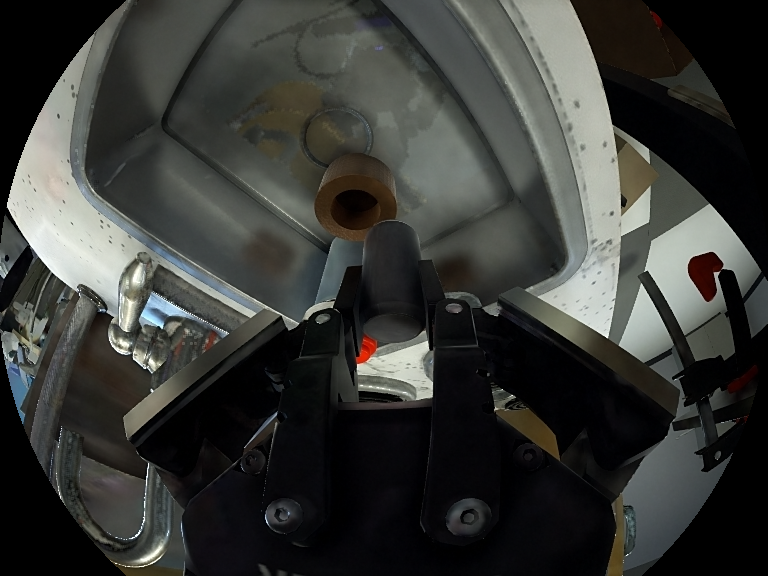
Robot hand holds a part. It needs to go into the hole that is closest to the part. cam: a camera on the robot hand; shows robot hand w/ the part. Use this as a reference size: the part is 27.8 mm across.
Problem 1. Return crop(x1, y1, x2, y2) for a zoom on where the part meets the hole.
crop(310, 130, 550, 370)
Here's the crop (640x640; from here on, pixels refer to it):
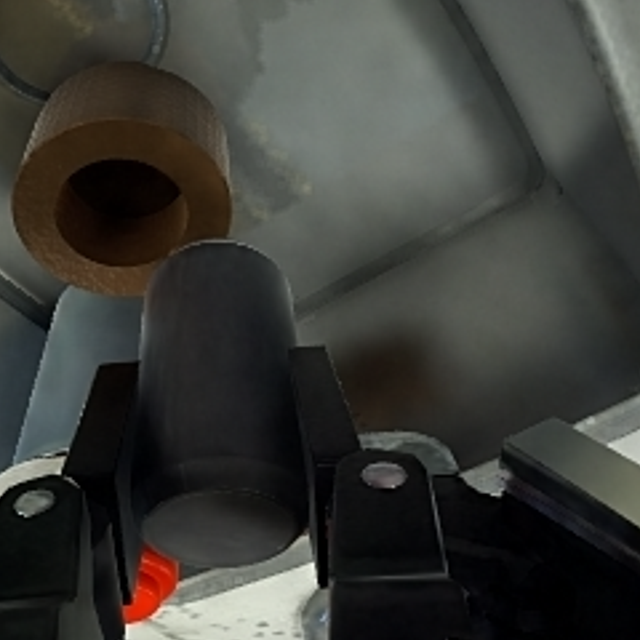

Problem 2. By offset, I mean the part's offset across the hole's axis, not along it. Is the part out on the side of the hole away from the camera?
Yes

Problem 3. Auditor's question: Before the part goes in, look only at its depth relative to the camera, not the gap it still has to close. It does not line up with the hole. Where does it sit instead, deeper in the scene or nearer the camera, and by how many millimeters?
Deeper in the scene, 1.9 mm

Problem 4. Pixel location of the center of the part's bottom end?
(217, 287)

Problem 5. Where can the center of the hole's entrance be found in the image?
(120, 215)

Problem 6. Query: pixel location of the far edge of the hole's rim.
(121, 267)

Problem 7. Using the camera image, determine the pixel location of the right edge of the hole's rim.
(187, 218)

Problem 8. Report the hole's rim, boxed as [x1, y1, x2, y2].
[54, 158, 187, 267]

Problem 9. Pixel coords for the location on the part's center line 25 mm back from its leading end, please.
(219, 382)

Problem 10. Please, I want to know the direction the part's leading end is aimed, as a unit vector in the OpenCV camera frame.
[0.01, -0.77, 0.64]

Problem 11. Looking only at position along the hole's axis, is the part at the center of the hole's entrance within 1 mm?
No

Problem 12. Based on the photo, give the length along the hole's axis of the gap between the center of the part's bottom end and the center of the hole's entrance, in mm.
20.2

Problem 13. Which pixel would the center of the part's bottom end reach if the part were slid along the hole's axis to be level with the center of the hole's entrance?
(215, 226)
